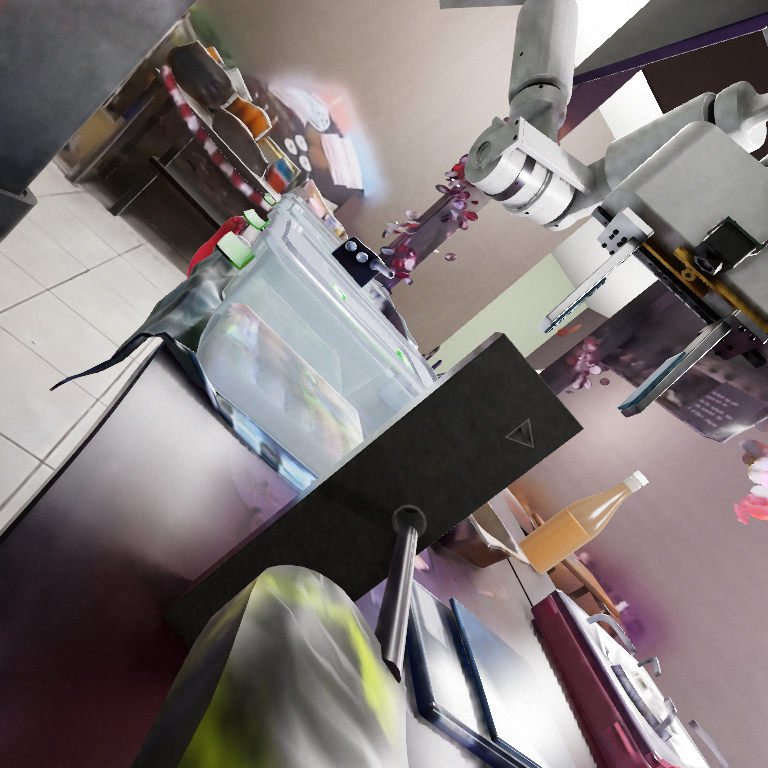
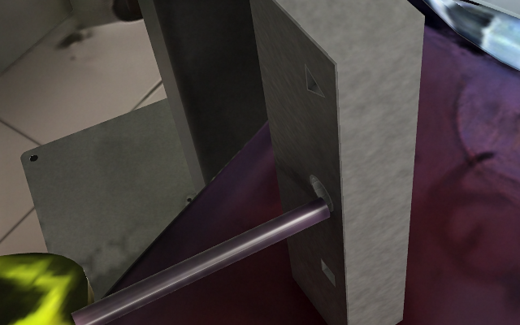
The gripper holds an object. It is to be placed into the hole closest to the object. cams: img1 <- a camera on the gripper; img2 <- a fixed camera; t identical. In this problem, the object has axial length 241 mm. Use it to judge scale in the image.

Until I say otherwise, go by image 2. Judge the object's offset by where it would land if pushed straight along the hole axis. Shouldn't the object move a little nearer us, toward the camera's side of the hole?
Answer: Yes
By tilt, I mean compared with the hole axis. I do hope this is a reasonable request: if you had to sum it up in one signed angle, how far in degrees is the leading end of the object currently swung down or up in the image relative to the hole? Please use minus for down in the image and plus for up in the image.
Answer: -3°
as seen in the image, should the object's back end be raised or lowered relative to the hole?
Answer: it should be lowered.
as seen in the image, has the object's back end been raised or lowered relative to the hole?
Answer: it's been raised.
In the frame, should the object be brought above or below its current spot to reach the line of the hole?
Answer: Above
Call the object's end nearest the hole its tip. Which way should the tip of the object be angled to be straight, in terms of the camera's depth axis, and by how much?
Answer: Toward the camera, 2°
